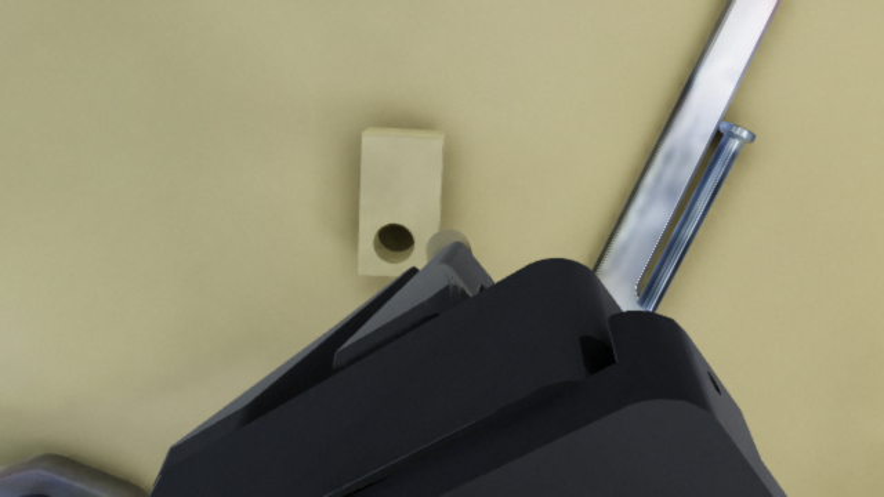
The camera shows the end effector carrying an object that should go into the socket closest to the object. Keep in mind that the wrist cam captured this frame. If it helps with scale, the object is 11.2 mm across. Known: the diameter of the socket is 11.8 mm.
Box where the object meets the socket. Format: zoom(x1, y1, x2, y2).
zoom(320, 120, 540, 340)
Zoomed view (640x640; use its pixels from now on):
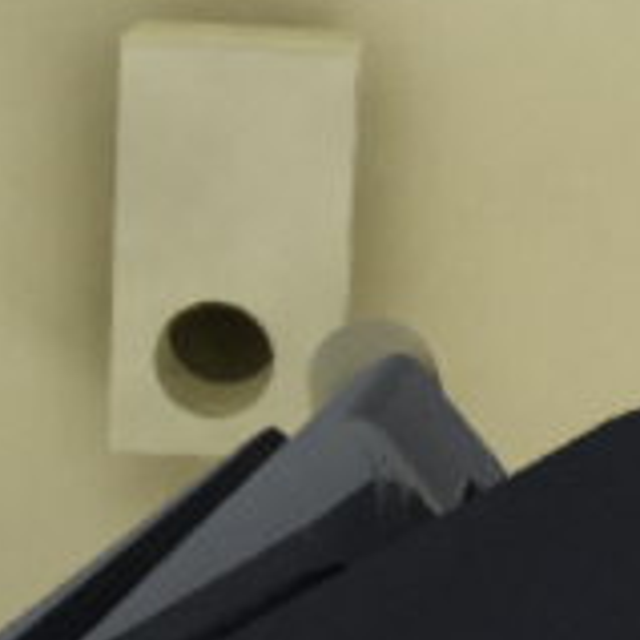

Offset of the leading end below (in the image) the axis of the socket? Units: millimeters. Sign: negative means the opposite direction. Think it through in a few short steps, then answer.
Leading end at [371, 375], socket at [213, 360]
Gap along the axis ≈ 28.8 mm
Pushed straight in, it lands at [374, 309]
Its miss has a component of 51.6 px toward the top of the picture
Scale that way ≈ 9.99 px/mm
Offset = 51.6 / 9.99 = 5.2 mm
Answer: -5.2

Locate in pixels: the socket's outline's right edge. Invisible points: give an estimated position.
[274, 360]

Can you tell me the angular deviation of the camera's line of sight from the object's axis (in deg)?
27 degrees
